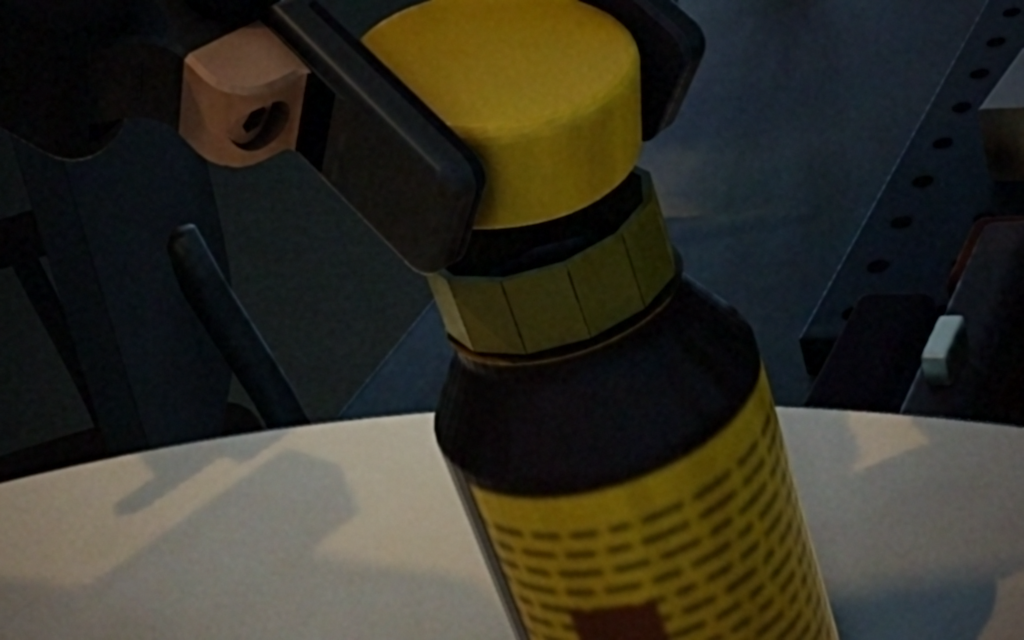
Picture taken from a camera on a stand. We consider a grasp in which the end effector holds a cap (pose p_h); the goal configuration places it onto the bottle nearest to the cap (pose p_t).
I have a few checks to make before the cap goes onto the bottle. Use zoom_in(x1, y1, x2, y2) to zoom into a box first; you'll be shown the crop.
zoom_in(310, 0, 770, 460)
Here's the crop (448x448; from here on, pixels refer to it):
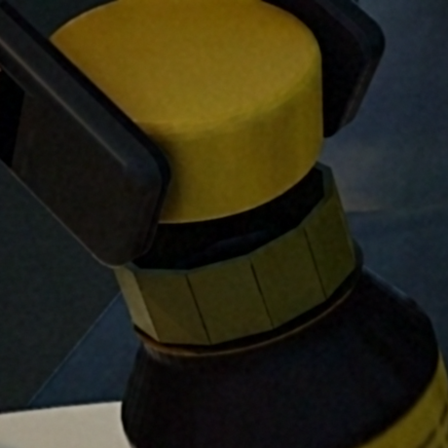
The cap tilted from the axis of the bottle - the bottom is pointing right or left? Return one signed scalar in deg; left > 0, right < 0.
+12
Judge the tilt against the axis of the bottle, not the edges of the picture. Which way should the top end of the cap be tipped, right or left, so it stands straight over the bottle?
It should be tipped left.
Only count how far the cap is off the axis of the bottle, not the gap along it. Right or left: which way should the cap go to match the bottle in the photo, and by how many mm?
Right, 2.2 mm
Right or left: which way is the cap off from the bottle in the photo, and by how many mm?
Left, 2.2 mm
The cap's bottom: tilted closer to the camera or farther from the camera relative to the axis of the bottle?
Farther
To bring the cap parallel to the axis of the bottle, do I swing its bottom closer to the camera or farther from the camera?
Closer
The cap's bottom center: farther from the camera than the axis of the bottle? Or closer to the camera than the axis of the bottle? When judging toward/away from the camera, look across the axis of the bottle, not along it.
Farther
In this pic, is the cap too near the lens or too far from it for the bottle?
Too far
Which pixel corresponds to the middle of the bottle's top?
[219, 210]
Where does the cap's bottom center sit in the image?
[183, 148]
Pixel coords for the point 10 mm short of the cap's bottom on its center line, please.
[178, 90]
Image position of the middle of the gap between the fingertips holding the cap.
[263, 161]
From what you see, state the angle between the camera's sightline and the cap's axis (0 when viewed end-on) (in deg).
58
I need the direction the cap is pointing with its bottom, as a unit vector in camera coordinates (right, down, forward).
[0.07, 0.78, 0.62]
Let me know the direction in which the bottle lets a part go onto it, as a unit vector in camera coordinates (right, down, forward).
[0.30, 0.83, 0.46]
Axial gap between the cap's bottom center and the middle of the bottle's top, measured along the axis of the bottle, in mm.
10.3 mm
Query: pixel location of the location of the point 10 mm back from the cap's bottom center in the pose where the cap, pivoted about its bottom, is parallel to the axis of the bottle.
[162, 88]
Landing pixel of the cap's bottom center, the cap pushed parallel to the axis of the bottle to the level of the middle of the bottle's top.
[203, 207]
